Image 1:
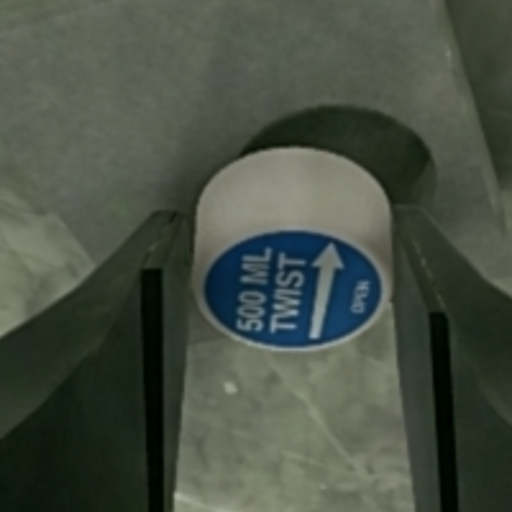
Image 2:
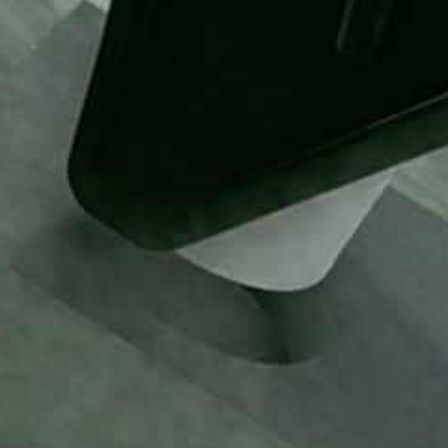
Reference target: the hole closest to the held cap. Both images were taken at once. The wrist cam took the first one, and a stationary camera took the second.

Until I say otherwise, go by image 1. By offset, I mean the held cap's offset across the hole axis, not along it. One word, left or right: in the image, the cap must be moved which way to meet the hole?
right
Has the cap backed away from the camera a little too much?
Yes
